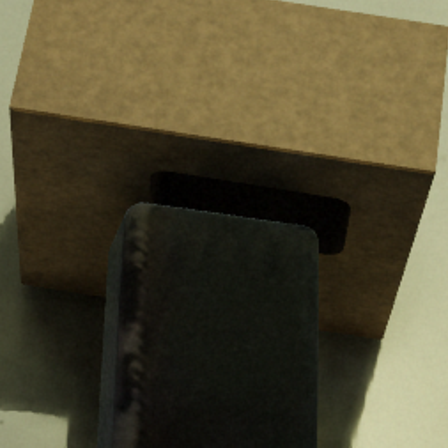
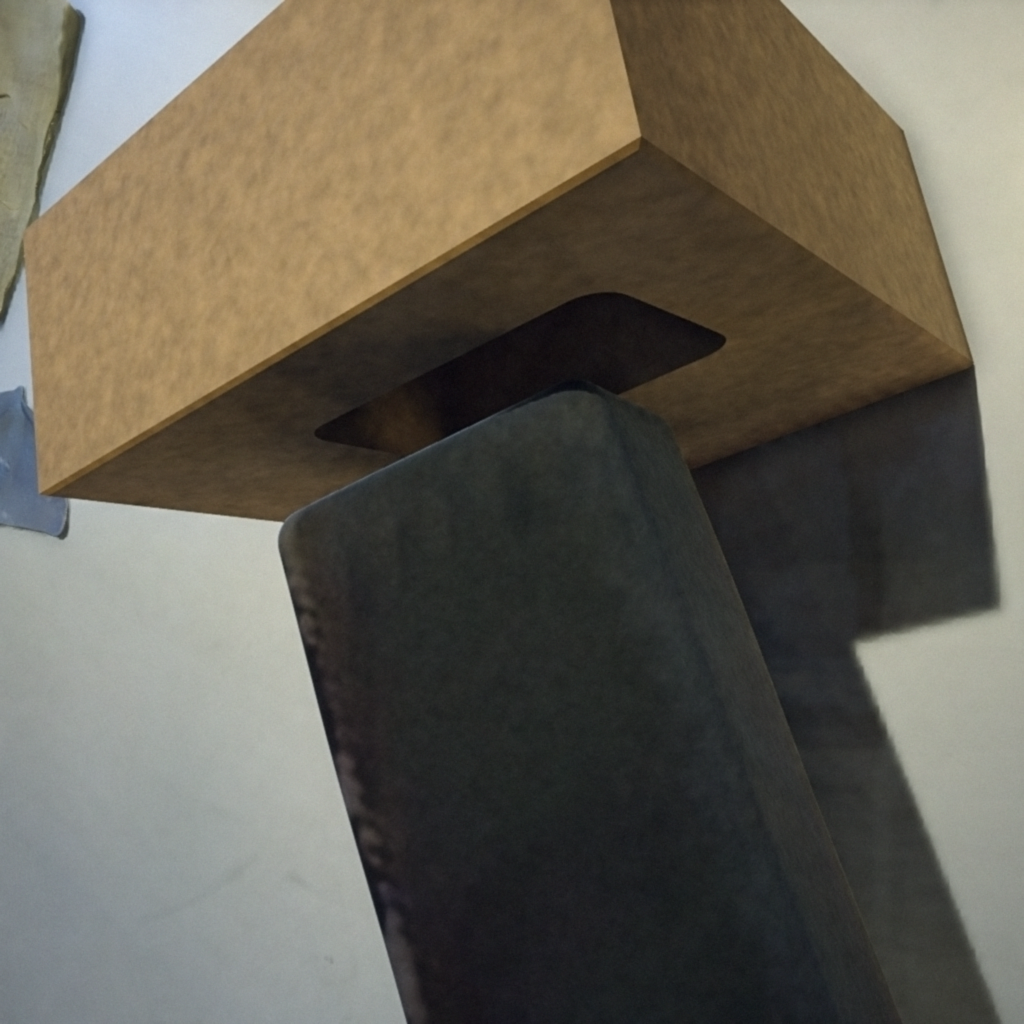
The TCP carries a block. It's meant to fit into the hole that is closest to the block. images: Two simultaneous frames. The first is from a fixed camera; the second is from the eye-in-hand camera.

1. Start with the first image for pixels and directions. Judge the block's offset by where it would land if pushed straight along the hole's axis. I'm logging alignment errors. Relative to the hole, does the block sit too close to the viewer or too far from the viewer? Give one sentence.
It sits too close to the viewer.

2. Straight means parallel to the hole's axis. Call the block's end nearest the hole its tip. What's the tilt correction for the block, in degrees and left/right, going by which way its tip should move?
7° right

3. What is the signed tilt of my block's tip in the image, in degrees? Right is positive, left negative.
-7°

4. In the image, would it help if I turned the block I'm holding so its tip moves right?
Yes

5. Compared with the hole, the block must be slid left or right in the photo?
Right

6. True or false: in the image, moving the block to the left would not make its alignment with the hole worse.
False

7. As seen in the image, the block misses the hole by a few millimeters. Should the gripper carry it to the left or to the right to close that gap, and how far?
To the right, 8.3 mm

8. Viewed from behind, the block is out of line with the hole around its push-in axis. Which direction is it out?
Clockwise

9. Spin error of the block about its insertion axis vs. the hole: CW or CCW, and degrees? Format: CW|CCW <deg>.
CW 11

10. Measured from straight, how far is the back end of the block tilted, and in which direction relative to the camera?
4°, away from the camera

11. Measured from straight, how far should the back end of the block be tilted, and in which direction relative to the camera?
4°, toward the camera

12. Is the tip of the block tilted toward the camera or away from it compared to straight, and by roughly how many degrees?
Toward the camera, 4°
